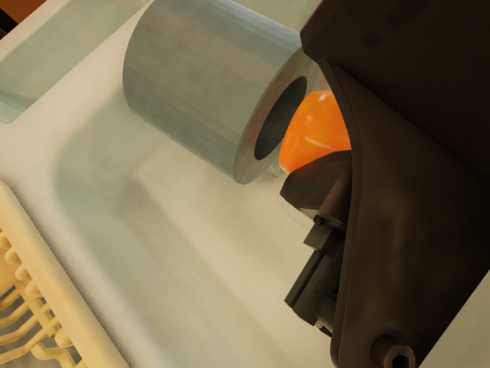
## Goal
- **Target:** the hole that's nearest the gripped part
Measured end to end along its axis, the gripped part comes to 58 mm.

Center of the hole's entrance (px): (281, 120)
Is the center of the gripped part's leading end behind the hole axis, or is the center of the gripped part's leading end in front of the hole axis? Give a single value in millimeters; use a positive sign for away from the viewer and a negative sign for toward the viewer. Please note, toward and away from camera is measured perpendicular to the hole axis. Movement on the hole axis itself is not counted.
-1.9
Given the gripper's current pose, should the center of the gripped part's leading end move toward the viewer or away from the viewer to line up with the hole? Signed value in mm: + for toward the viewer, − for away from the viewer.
-1.9
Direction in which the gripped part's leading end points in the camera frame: [-0.84, -0.42, 0.33]
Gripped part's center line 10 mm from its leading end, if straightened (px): (320, 143)
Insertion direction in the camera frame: [-0.80, -0.53, 0.27]
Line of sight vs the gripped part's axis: 75 degrees
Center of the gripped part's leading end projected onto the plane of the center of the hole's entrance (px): (279, 120)
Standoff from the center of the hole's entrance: 7.3 mm
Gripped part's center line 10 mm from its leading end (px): (321, 140)
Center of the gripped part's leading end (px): (296, 129)
